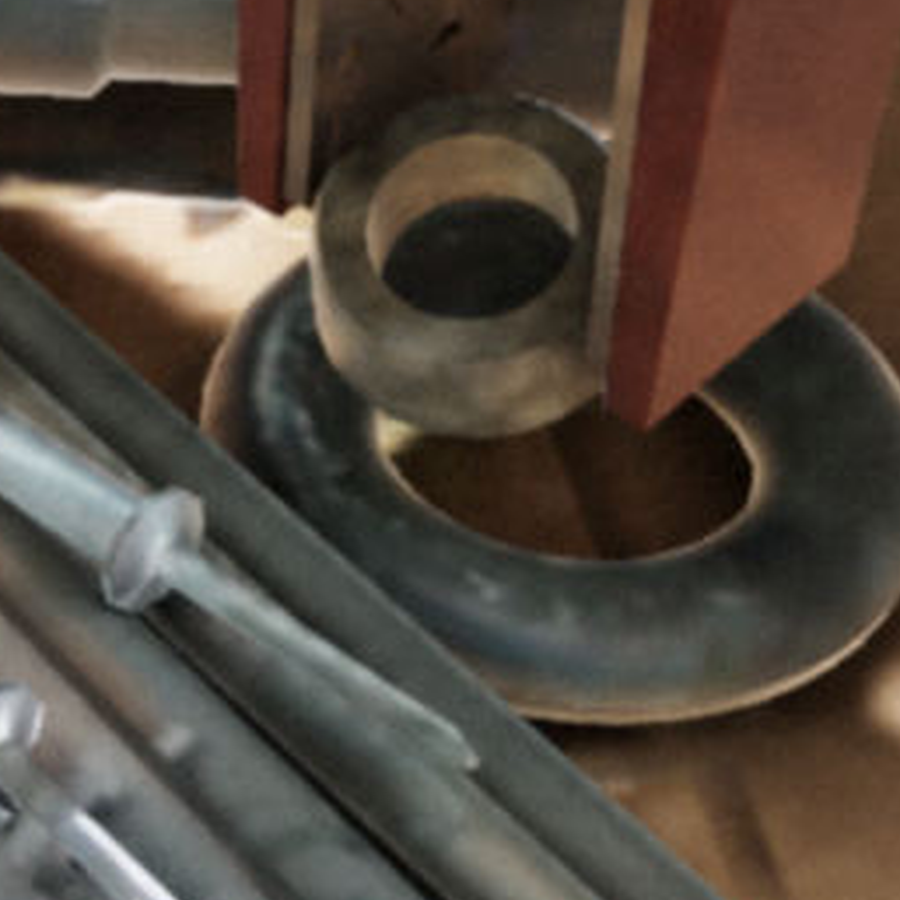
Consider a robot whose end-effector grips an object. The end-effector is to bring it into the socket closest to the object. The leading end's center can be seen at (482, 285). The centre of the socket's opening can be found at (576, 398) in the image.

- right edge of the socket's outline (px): (811, 438)
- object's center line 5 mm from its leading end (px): (475, 250)
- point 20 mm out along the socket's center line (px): (617, 174)
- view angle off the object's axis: 28°
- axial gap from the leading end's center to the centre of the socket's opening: 13.4 mm
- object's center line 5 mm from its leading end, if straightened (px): (491, 227)
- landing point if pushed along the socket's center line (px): (457, 434)
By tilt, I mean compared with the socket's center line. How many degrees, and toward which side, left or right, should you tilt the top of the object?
9 degrees, right
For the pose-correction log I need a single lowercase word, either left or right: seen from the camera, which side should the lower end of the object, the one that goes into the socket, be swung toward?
left
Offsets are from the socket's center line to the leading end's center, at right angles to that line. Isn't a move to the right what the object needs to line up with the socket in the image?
Yes
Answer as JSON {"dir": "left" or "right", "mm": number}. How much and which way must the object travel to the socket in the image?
{"dir": "right", "mm": 7.7}
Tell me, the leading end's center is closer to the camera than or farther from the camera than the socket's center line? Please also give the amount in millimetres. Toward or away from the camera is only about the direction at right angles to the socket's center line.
closer, 6.0 mm
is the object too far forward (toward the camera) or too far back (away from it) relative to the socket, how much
too far forward, 6.0 mm
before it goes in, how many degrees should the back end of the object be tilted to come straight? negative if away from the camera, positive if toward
-25°
